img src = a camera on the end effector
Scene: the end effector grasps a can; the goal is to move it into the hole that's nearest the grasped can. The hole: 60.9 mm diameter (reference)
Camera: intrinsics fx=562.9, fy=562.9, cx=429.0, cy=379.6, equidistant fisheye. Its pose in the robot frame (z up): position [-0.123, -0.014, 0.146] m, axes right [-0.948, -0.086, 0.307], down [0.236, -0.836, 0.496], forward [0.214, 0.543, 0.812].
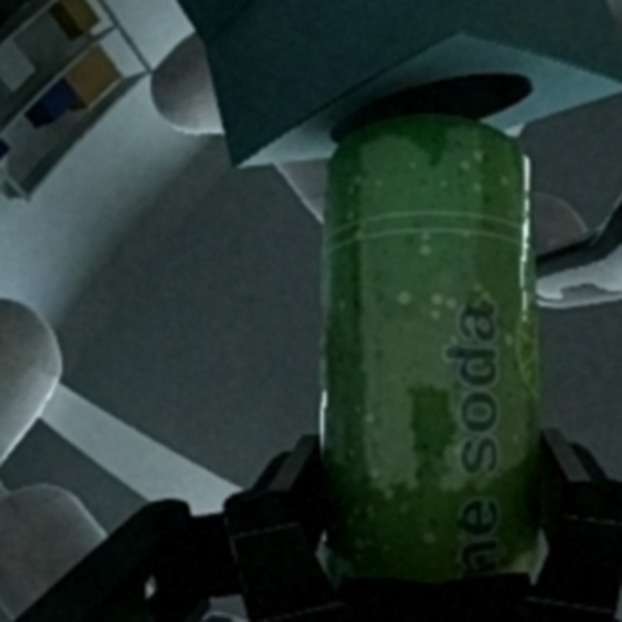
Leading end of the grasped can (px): (427, 153)
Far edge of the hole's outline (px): (437, 132)
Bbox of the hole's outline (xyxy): [330, 72, 534, 146]
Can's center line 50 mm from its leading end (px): (429, 328)
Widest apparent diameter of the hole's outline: 212 px
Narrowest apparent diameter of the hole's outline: 50 px
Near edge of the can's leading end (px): (420, 109)
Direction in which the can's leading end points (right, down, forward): [-0.01, -1.00, 0.05]
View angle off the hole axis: 76°
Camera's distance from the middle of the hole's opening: 16.8 cm
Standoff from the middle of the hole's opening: 12.4 mm
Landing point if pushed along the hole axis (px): (416, 113)
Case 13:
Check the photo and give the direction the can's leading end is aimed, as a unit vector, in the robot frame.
[-0.21, 0.86, -0.45]
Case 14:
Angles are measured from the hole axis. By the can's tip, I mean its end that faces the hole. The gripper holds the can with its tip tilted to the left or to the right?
The tip is tilted to the right.
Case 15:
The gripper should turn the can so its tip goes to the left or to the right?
So the tip goes to the left.
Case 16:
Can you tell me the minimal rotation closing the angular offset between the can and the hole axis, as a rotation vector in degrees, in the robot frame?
[-18, -8, -8]
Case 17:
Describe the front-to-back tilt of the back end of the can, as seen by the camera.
Leaning toward the camera
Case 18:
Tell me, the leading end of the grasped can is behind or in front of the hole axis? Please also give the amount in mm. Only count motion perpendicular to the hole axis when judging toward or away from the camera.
Unclear from this view: somewhere between 7.0 mm in front and 7.0 mm behind. A closer look or another angle would help.
